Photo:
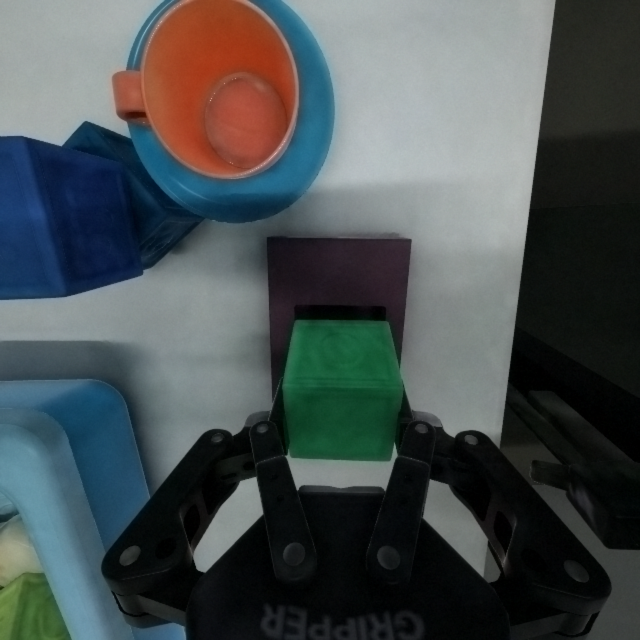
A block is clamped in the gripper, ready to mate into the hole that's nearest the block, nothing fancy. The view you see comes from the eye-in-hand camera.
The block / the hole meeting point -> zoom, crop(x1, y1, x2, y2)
crop(240, 250, 440, 450)
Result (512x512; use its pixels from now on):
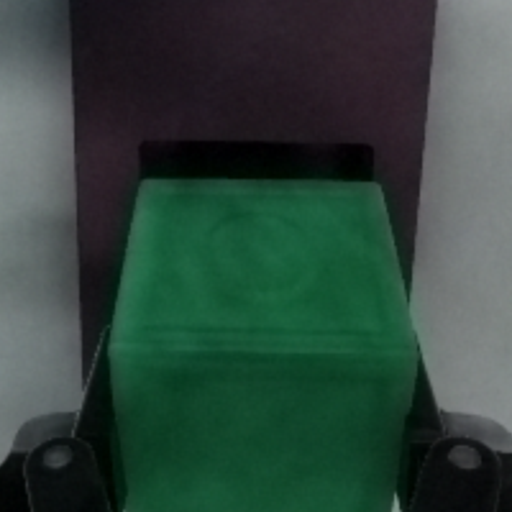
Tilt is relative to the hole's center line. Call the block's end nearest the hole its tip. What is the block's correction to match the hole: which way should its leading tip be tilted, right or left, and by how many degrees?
Left, 2 degrees
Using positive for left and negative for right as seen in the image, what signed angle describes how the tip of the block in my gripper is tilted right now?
-2°
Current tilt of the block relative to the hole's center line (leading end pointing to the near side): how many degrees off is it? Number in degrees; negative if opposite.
17
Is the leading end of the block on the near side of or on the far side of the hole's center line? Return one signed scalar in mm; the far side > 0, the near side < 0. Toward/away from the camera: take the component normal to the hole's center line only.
0
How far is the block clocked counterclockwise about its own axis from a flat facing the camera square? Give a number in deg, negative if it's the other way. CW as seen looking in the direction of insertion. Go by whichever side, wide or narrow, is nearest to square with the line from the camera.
-1
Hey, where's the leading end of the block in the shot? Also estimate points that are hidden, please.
(257, 270)
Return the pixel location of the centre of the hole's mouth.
(253, 252)
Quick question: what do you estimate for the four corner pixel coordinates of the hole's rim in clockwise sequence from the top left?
(138, 138), (375, 144), (360, 359), (141, 352)
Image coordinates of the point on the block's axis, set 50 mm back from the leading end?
(256, 439)
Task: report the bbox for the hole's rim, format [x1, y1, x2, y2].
[138, 138, 375, 359]
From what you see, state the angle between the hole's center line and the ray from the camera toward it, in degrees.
22 degrees
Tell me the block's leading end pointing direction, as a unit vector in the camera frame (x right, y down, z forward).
[0.05, -0.55, 0.83]
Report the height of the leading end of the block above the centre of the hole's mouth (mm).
10 mm
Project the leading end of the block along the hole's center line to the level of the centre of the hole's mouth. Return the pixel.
(256, 254)
